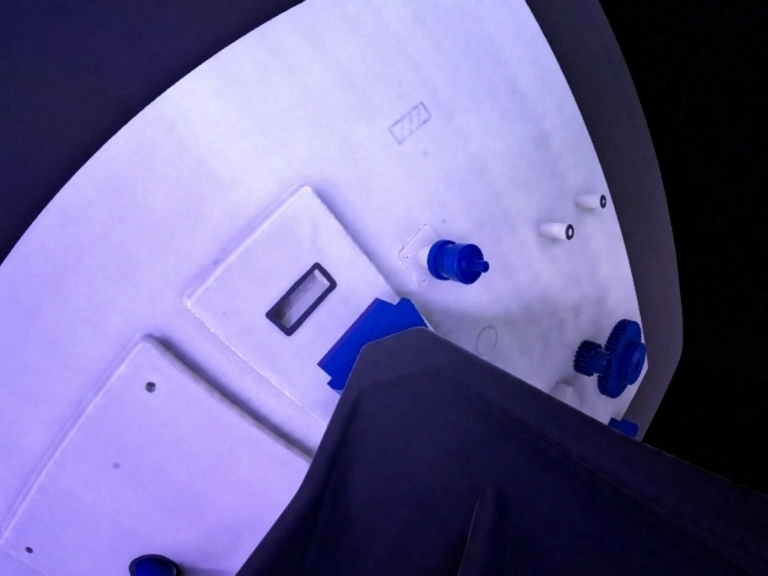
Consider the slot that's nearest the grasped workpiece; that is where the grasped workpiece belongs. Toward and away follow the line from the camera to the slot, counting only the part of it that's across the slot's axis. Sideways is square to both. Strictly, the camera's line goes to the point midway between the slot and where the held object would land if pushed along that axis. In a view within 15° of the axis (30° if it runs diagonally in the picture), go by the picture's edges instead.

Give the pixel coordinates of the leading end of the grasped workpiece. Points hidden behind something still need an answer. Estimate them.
(356, 340)
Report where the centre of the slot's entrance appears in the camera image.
(302, 299)
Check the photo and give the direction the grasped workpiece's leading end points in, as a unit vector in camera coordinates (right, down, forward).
[-0.53, -0.18, 0.83]
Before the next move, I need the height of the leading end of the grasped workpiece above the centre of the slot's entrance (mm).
42
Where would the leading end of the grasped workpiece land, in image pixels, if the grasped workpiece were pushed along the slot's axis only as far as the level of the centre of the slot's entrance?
(293, 300)
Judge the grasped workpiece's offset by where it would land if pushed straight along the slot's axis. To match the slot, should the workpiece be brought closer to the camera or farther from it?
Farther
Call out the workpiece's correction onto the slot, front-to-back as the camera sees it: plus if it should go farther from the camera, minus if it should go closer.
+2 mm
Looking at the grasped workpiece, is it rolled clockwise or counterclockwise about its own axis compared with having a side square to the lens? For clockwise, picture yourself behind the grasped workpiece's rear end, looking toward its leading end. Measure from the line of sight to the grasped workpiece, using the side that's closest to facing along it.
clockwise
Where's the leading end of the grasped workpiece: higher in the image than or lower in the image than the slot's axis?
lower
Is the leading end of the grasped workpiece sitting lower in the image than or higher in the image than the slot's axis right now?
lower
